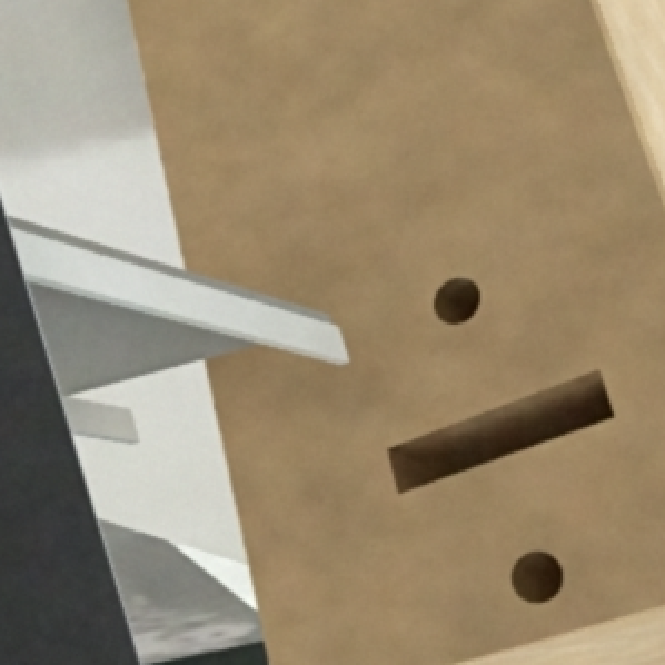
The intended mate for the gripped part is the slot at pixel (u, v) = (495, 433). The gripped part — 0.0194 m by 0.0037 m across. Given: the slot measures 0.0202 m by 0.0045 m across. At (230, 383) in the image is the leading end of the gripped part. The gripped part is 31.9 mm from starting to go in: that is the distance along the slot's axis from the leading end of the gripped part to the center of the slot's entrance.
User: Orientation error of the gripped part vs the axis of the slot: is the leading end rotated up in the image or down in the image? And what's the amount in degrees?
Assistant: Up, 4°

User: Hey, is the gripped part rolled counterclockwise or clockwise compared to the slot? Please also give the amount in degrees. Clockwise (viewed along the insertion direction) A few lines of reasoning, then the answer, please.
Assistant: Across its leading end, its midline runs from (223, 361) to (236, 404)
Matched to the slot, that would run from (223, 361) to (236, 404)
So it's rolled about 0°
Final answer: 0°

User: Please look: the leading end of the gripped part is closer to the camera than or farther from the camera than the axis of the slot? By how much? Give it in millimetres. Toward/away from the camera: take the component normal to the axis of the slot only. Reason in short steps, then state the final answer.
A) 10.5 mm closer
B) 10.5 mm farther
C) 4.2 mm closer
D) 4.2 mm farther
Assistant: Leading end at (230, 383), slot at (495, 433)
Gap along the axis ≈ 31.9 mm
Pushed straight in, it lands at (433, 464)
Its miss has a component of 43.9 px farther from the camera
Scale that way ≈ 10.47 px/mm
Offset = 43.9 / 10.47 = 4.2 mm
Final answer: D

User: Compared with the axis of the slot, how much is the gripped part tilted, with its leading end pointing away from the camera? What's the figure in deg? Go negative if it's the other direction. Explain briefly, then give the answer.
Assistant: Leading end at (230, 383)
20 mm back along its center line: (95, 352)
If it were straight, that would be at (71, 319)
The difference has a component of 32.2 px closer to the camera
At about 10.65 px/mm, that's 32.2 / 10.65 = 3.0 mm
Its tail end leans asin(3.0 / 20) = 9° that way, so its leading end points farther from the camera
Final answer: 9

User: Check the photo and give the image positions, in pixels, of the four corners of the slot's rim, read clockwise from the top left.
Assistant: (386, 449), (599, 369), (615, 417), (398, 494)

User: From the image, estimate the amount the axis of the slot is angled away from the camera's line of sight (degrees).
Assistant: 29°

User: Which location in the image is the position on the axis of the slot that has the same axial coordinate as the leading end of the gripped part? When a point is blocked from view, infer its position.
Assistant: (296, 346)

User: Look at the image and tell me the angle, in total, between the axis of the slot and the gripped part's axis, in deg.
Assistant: 10°

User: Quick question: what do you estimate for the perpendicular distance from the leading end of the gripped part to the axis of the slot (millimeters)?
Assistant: 6.2 mm
